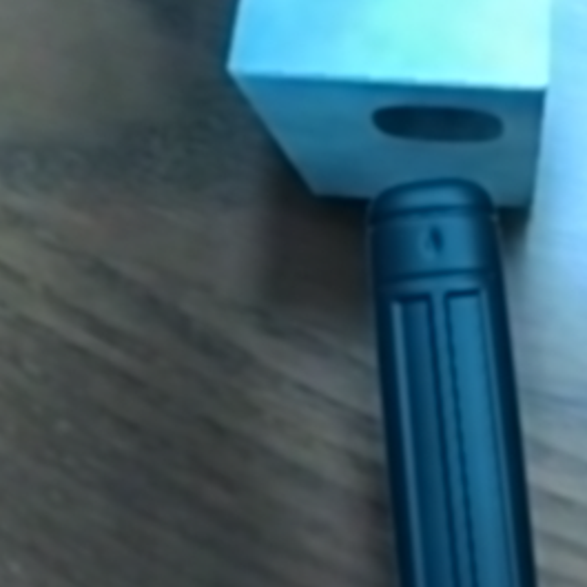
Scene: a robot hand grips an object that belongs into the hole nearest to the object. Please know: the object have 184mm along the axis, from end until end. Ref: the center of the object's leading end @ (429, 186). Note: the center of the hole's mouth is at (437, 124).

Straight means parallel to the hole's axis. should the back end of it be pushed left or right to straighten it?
left

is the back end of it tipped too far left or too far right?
right

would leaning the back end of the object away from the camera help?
yes

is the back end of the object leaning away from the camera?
no

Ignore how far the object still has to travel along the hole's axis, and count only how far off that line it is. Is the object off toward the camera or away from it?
toward
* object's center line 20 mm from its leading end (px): (444, 342)

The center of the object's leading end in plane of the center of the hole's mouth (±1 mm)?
no
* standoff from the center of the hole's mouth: 12.2 mm
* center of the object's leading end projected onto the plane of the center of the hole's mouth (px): (436, 95)
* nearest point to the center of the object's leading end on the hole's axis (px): (430, 208)
